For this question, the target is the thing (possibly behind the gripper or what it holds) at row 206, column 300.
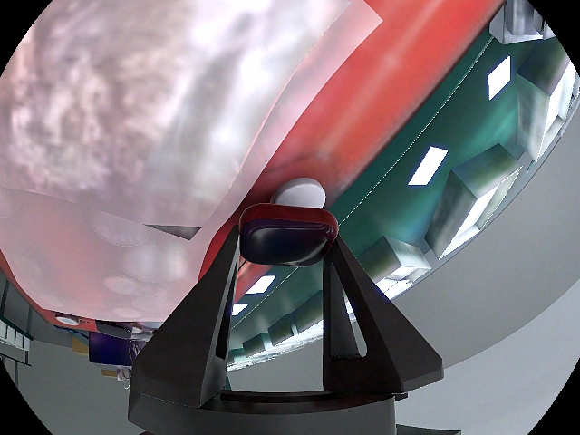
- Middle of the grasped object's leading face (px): (285, 228)
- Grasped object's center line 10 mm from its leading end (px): (286, 246)
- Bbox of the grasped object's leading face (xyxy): [244, 198, 336, 250]
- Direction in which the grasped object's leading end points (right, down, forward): [-0.04, -0.77, 0.64]
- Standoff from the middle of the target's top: 11.5 mm
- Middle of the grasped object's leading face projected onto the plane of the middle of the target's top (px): (279, 211)
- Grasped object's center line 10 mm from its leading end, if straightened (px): (291, 245)
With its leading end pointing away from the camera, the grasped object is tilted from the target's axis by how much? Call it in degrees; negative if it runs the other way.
5
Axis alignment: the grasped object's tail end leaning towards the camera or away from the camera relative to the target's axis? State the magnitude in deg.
5 degrees towards
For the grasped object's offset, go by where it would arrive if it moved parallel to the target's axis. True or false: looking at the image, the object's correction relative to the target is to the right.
True
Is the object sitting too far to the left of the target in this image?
Yes
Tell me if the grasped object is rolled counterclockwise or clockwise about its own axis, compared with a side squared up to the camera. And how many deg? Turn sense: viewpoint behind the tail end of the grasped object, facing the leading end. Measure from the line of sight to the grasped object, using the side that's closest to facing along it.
10 degrees clockwise
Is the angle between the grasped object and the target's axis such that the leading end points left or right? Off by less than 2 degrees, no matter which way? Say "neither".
Right
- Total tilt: 15 degrees
